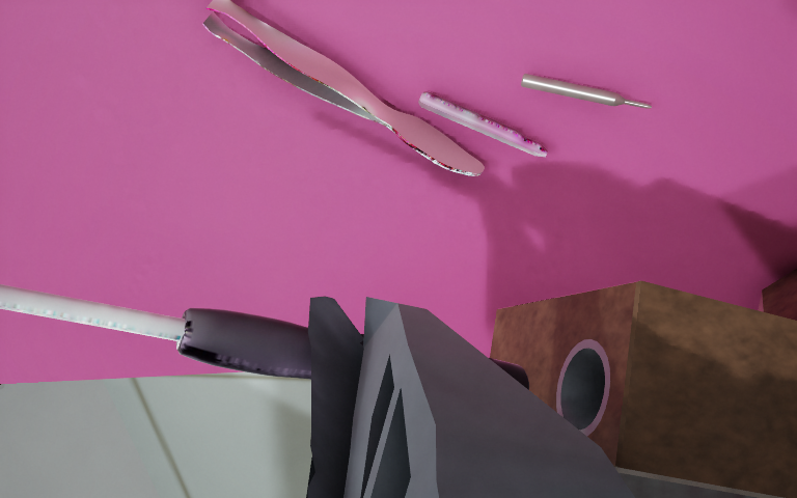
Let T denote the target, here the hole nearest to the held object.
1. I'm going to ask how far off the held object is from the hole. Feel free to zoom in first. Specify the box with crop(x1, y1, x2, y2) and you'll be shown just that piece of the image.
crop(490, 298, 690, 498)
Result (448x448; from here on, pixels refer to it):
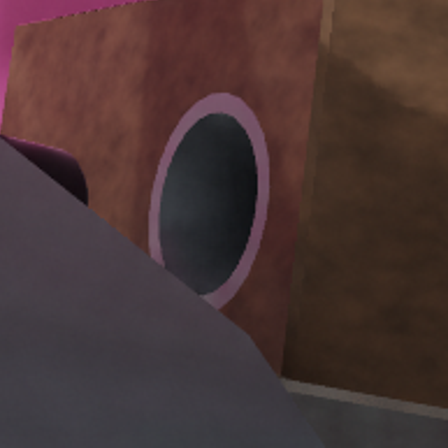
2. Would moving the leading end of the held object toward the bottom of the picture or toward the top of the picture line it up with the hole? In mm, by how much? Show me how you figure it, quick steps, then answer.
Leading end at (60, 207), hole at (206, 203)
Gap along the axis ≈ 10.2 mm
Pushed straight in, it lands at (202, 236)
Its miss has a component of 33.0 px toward the bottom of the picture
Scale that way ≈ 15.79 px/mm
Offset = 33.0 / 15.79 = 2.1 mm
Final answer: 2.1 mm up
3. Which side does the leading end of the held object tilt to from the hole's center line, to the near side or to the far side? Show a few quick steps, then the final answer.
If it were straight, the held object would be seen about 64° from end-on
It's seen about 56° from end-on
Its tail end leans 64 - 56 = 8° to the near side, so its leading end points to the far side
Final answer: far side
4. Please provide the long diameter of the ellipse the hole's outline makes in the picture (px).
185
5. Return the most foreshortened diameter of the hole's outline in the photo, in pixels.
96
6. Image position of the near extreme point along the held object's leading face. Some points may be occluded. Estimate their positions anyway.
(92, 214)
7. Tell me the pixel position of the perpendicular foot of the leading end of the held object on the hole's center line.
(64, 173)
